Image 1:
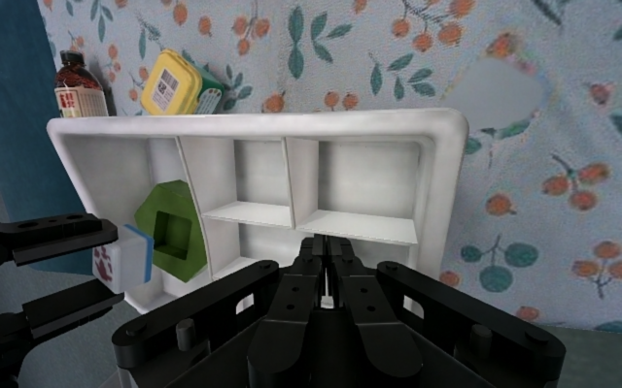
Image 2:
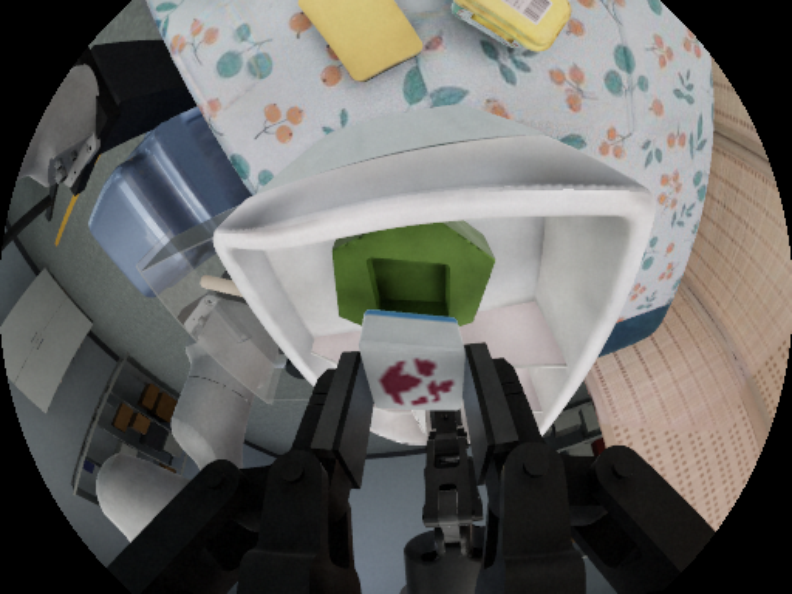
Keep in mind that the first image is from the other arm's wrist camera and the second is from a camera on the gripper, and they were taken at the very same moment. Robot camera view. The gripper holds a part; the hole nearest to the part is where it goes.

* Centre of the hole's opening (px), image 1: (170, 235)
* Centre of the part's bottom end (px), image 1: (140, 251)
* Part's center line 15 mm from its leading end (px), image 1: (111, 260)
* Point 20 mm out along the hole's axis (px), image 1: (144, 246)
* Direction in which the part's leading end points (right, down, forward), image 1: [0.53, -0.15, 0.83]
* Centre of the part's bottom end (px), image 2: (414, 344)
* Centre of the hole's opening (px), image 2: (411, 291)
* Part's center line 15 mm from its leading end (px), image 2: (416, 375)
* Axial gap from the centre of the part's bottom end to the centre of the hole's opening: 25.2 mm
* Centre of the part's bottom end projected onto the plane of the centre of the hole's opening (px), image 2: (411, 296)
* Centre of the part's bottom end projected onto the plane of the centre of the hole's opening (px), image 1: (174, 236)

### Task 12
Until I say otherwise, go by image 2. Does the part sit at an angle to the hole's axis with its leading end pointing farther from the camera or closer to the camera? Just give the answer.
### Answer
Farther

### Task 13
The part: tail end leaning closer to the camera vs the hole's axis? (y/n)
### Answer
Yes

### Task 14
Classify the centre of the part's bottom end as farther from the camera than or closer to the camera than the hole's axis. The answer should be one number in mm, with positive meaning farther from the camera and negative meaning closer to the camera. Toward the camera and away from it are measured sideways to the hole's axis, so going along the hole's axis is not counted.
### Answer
3.2

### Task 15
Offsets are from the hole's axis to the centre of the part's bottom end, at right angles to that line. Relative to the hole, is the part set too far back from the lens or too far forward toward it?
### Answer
Too far back from the lens, 3.2 mm.
